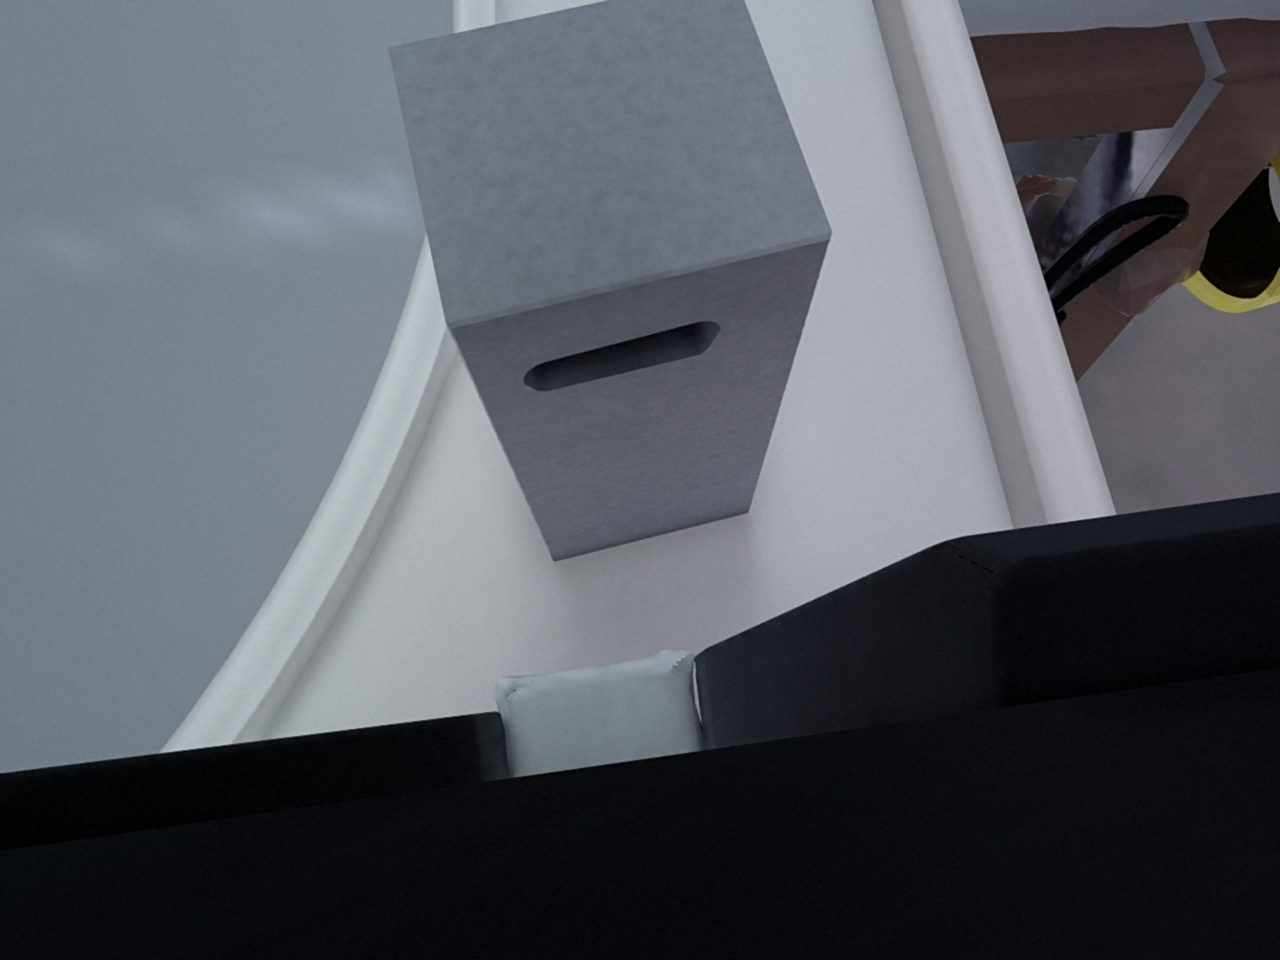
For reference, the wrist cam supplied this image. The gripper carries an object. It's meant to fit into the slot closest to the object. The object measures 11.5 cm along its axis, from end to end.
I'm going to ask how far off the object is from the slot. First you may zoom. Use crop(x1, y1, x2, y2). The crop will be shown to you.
crop(180, 220, 840, 880)
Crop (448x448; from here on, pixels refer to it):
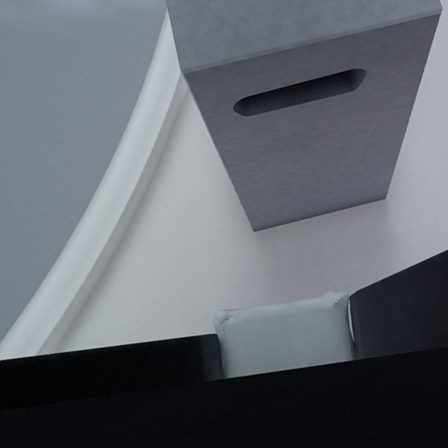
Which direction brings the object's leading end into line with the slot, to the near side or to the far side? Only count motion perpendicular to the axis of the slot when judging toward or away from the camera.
Near side
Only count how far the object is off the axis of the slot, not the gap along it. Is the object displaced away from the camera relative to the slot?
Yes
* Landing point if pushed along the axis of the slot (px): (236, 115)
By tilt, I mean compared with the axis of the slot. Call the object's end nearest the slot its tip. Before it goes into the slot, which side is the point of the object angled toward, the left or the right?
It's angled toward the right.
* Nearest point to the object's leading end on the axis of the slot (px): (351, 277)
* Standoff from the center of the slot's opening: 0.034 m
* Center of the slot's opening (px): (300, 93)
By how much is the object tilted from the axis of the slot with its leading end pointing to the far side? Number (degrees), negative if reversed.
-6
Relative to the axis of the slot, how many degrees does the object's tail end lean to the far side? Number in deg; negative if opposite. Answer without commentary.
6
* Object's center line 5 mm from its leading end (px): (283, 329)
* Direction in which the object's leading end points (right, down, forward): [-0.14, -0.96, 0.23]
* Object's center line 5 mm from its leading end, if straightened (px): (287, 329)
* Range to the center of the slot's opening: 11.2 cm
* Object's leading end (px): (279, 298)
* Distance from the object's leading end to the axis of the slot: 0.012 m
